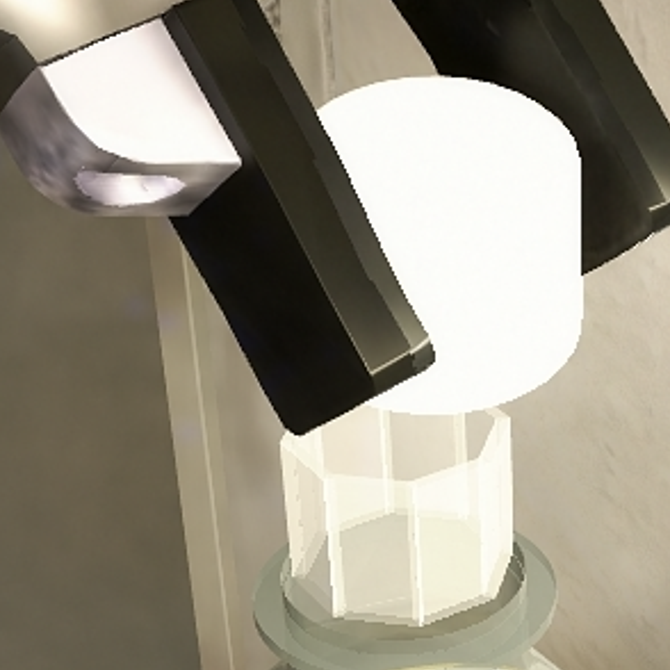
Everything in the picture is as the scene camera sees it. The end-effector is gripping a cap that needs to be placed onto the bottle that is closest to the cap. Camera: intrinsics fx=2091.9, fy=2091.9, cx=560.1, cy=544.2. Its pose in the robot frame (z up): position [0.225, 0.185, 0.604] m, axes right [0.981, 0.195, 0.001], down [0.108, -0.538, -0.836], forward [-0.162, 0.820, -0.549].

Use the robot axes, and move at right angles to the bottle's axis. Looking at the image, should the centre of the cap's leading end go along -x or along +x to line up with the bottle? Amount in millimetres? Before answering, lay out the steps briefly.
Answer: Move right ≈ -4.6 mm, along [0.96, 0.27, 0.00]
Move to the far side ≈ 0.6 mm, along [-0.27, 0.96, 0.00]
x: -4.6 × 0.96 + 0.6 × -0.27 = -4.6 mm
Answer: 4.6 mm -x
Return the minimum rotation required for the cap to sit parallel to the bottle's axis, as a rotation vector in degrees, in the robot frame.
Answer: [-11, -3, 0]
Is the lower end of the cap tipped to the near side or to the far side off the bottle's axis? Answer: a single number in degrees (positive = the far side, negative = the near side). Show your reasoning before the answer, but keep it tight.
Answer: Lower end at (435, 319)
10 mm back along its center line: (433, 238)
If it were straight, that would be at (432, 227)
The difference has a component of 8.9 px to the near side
At about 4.37 px/mm, that's 8.9 / 4.37 = 2.0 mm
Its top leans asin(2.0 / 10) = 12° that way, so its lower end points to the far side
Answer: 12
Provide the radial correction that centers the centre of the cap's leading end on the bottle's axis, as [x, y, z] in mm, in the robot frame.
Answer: [-4.6, -0.7, 0.0]
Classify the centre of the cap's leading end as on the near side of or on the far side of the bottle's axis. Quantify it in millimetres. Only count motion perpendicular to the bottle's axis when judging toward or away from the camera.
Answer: 0.6 mm to the near side
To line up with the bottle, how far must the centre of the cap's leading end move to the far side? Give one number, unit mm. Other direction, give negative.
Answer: 0.6
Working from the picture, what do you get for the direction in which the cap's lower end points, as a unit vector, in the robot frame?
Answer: [-0.06, 0.20, -0.98]
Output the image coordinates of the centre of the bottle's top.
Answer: (395, 429)
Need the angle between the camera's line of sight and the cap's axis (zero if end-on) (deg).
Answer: 51
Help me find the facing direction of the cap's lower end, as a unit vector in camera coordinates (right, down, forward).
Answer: [-0.02, 0.71, 0.71]
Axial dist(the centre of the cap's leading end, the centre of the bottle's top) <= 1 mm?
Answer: No
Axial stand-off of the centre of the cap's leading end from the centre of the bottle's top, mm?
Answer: 12.8 mm
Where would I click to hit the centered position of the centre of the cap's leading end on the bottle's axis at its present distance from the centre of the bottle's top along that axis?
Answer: (389, 318)
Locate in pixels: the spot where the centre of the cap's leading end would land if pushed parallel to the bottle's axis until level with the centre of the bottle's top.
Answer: (439, 430)
